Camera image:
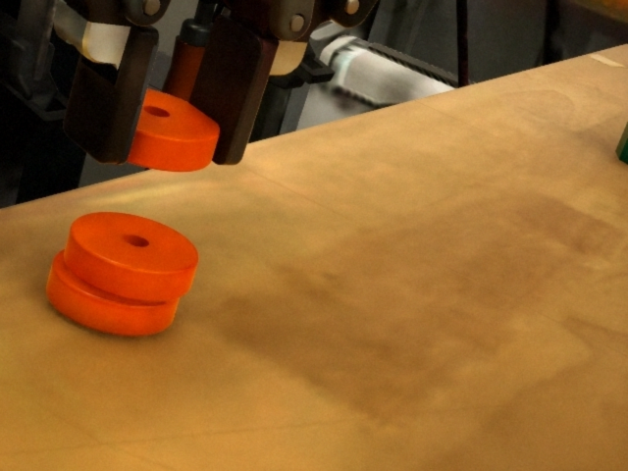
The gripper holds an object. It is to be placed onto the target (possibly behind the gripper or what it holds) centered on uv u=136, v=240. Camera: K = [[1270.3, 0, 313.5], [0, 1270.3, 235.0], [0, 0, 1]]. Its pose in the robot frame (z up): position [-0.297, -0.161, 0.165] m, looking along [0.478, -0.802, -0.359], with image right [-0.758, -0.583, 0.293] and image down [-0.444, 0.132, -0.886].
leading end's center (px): (145, 144)
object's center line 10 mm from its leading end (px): (154, 111)
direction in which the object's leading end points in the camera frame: [-0.30, 0.88, 0.37]
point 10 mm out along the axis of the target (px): (144, 208)
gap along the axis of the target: 28 mm
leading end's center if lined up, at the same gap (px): (160, 150)
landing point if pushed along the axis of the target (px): (121, 234)
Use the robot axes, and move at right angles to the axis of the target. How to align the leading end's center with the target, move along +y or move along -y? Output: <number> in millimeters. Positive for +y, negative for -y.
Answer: -2
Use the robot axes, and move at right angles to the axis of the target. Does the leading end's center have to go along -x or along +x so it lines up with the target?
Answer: -x
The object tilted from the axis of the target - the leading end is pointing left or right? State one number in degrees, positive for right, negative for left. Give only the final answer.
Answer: 0
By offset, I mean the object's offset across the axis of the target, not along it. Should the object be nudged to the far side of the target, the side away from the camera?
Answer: No
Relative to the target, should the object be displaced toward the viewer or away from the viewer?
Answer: Toward the viewer
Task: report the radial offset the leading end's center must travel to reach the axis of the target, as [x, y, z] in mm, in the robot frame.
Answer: [-4.3, -1.5, 0.0]
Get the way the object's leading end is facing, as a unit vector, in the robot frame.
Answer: [0.01, -0.01, -1.00]
